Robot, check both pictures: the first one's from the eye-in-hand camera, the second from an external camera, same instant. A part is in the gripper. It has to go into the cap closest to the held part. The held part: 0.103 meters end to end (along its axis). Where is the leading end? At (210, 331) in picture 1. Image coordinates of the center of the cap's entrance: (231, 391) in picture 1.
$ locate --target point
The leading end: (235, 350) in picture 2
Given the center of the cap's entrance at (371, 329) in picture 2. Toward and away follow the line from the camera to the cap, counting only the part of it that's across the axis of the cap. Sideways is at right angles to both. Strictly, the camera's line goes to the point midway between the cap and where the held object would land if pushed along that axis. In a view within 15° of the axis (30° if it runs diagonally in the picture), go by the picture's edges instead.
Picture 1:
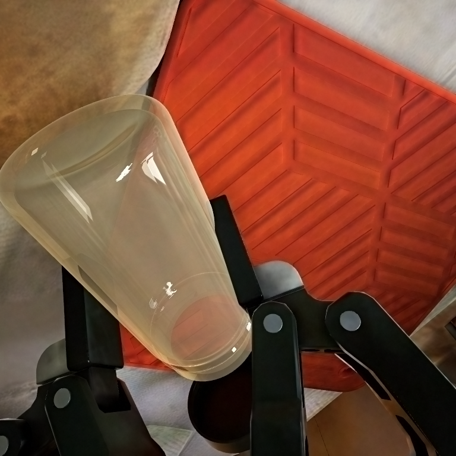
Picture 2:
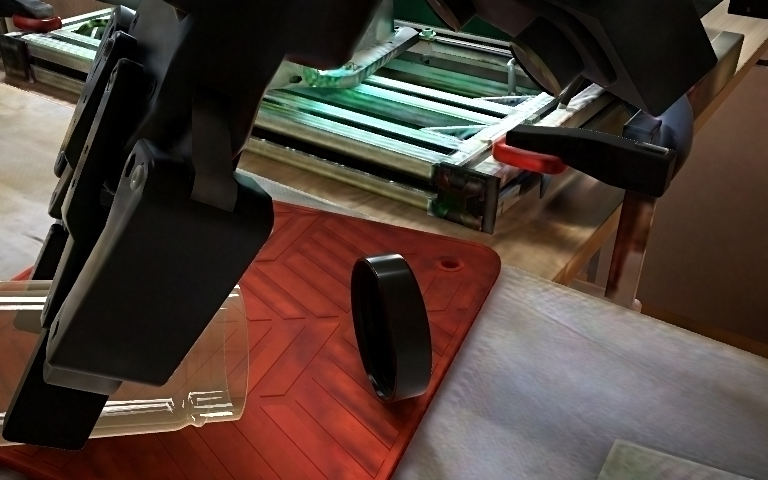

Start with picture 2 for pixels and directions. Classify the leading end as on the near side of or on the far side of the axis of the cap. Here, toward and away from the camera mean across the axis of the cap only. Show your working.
Picture 2: leading end at (235, 350), cap at (371, 329)
Picture 1: leading end at (210, 331), cap at (231, 391)
Let g be the gap along the axis, d the offset away from picture 2's camera, and s the offset downward in picture 2
s ≈ -2.1 mm
In picture 2 it looks 45.2 mm out along the axis: 0.97 g + 0.26 d = 45.2
In picture 1 it looks 6.2 mm across the axis (right is positive): 0.95 d - 0.31 s = 6.2
Solving: g = 45.0 mm, d = 5.8 mm
Final answer: Far side

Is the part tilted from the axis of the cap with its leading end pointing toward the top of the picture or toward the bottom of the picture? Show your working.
Leading end at (235, 350)
50 mm back along its center line: (69, 358)
If it were straight, that would be at (72, 381)
The difference has a component of 22.7 px toward the top of the picture
At about 3.29 px/mm, that's 22.7 / 3.29 = 6.9 mm
Its back end leans asin(6.9 / 50) = 8° that way, so its leading end points toward the bottom of the picture
Final answer: Down

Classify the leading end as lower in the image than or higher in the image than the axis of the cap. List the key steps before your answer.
Leading end at (235, 350), cap at (371, 329)
Gap along the axis ≈ 45.2 mm
Pushed straight in, it lands at (366, 324)
Its miss has a component of 6.1 px toward the top of the picture
Scale that way ≈ 2.95 px/mm
Offset = 6.1 / 2.95 = 2.1 mm
Final answer: Higher

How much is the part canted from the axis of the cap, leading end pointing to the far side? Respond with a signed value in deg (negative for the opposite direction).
6
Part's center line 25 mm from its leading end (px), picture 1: (189, 301)
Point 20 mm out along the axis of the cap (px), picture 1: (218, 370)
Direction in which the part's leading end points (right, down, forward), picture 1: [0.29, 0.68, 0.67]
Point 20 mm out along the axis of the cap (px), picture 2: (314, 341)
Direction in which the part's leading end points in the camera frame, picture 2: [0.93, 0.00, 0.37]
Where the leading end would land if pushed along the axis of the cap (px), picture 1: (241, 384)
